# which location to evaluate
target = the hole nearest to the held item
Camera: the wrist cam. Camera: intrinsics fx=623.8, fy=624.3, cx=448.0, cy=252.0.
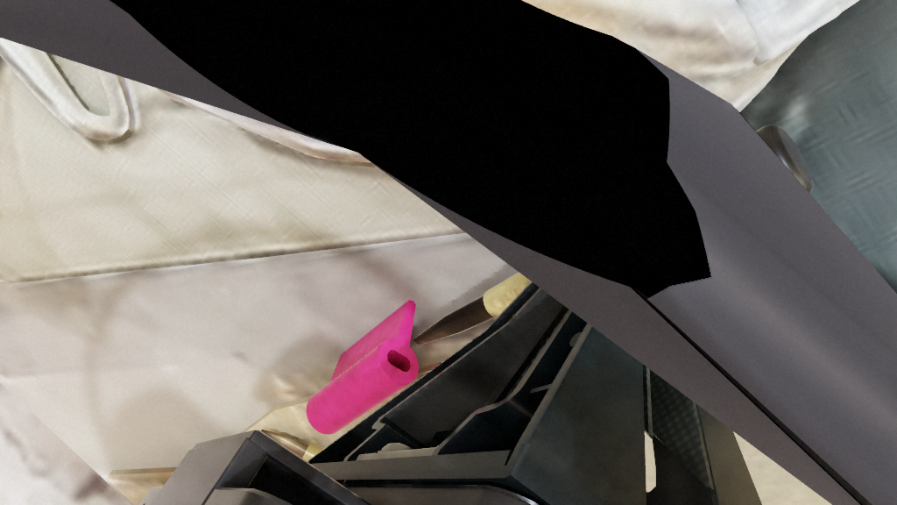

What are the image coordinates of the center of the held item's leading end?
(416, 341)
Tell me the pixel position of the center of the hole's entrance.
(399, 360)
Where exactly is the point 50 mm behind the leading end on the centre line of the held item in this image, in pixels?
(544, 278)
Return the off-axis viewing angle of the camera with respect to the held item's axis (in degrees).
45°
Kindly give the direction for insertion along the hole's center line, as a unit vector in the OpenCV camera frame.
[-0.62, 0.51, 0.60]
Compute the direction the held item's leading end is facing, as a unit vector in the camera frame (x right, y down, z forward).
[-0.67, 0.41, 0.62]
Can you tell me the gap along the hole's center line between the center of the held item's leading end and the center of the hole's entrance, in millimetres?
6.3 mm
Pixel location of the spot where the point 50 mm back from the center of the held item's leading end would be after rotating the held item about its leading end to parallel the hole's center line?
(532, 257)
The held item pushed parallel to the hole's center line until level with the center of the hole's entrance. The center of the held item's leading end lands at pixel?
(404, 350)
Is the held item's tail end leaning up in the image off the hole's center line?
No
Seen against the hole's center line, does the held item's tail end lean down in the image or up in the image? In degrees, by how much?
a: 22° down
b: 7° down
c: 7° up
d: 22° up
b
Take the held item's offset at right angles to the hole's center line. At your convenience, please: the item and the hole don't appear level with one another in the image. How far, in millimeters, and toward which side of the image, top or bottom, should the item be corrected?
Toward the bottom, 1.6 mm
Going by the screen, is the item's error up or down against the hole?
The error is up on the screen.
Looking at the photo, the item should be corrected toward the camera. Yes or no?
Yes
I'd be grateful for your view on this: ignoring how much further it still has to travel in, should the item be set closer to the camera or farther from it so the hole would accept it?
closer
